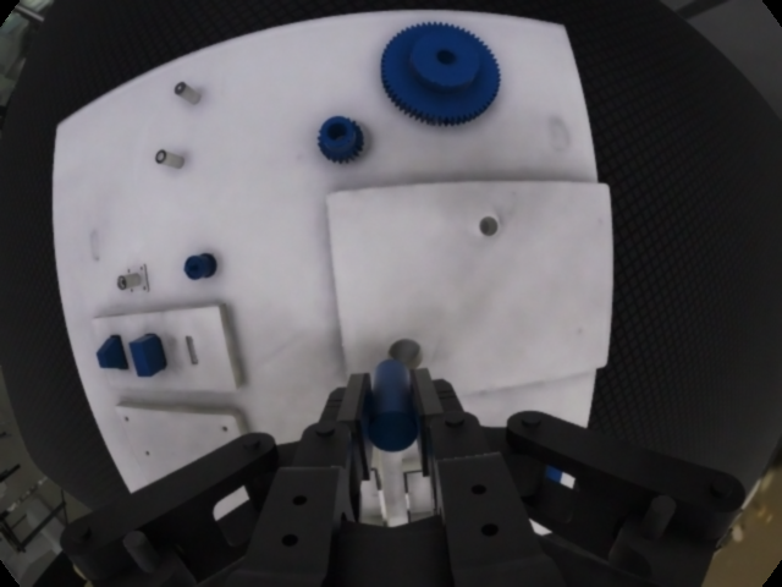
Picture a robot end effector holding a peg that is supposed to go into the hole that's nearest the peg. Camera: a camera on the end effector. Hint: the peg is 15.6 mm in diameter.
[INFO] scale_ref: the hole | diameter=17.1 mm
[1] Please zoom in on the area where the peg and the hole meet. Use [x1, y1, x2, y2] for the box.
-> [300, 310, 480, 490]
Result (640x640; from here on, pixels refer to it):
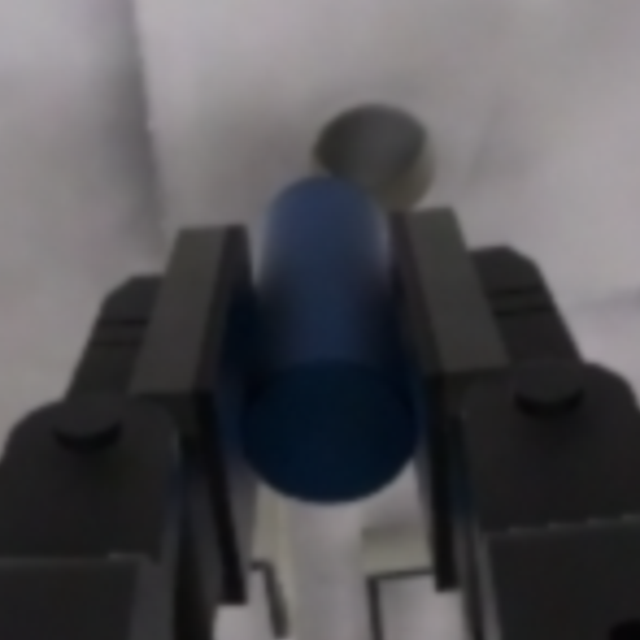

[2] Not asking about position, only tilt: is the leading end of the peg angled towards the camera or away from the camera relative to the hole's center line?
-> away

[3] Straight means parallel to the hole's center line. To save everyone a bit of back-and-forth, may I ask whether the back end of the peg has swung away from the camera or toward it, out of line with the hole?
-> Toward

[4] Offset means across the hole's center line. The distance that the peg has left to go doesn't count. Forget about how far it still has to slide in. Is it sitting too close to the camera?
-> No

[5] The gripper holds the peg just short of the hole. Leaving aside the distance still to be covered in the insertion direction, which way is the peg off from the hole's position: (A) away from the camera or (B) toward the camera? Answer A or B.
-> A
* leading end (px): (323, 232)
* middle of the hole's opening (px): (373, 164)
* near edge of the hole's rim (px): (367, 105)
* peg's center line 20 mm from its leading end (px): (325, 299)
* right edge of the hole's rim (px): (435, 157)
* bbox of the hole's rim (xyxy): [310, 105, 435, 221]
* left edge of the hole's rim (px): (310, 171)
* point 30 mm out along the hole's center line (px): (389, 256)
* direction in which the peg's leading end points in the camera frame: [-0.01, -0.14, 0.99]
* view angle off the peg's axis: 22°
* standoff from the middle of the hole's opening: 15 mm
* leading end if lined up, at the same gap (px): (380, 205)
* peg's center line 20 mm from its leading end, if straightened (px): (326, 304)
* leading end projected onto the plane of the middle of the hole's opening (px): (321, 189)
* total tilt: 2°
